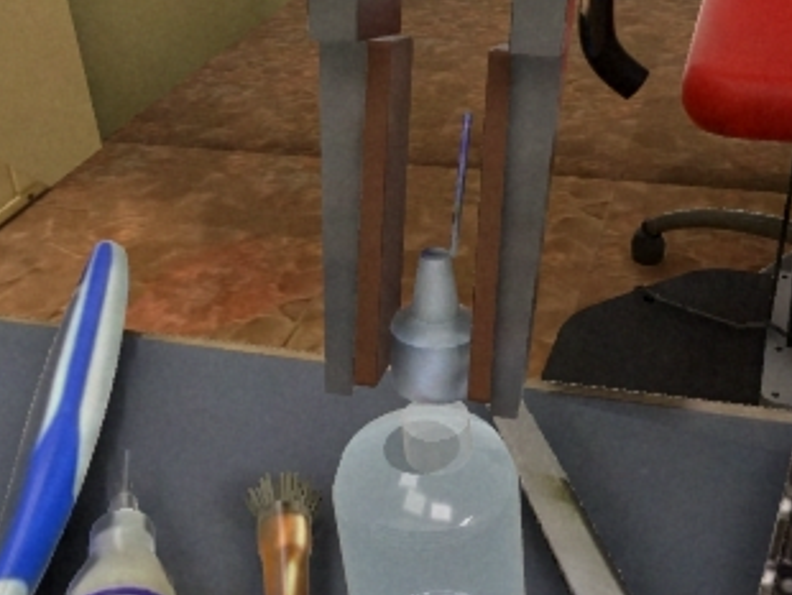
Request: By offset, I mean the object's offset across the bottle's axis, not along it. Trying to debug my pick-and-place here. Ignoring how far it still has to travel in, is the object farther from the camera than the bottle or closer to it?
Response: Farther
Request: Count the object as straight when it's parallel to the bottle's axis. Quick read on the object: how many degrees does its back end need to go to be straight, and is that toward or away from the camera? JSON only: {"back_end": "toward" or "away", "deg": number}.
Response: {"back_end": "toward", "deg": 5.1}
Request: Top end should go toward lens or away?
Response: toward
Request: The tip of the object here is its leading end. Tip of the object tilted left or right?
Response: Left
